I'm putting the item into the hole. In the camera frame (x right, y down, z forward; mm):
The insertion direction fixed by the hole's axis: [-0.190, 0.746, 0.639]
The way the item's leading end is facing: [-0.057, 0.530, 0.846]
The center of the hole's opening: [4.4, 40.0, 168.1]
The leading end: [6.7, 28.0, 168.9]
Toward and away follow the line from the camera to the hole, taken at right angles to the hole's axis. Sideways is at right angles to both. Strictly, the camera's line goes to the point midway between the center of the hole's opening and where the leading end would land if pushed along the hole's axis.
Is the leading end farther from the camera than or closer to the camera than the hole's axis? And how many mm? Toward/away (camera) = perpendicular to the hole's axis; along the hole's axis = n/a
8 mm farther
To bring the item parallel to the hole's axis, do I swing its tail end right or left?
Right
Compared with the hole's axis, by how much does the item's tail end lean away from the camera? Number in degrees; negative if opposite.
-19
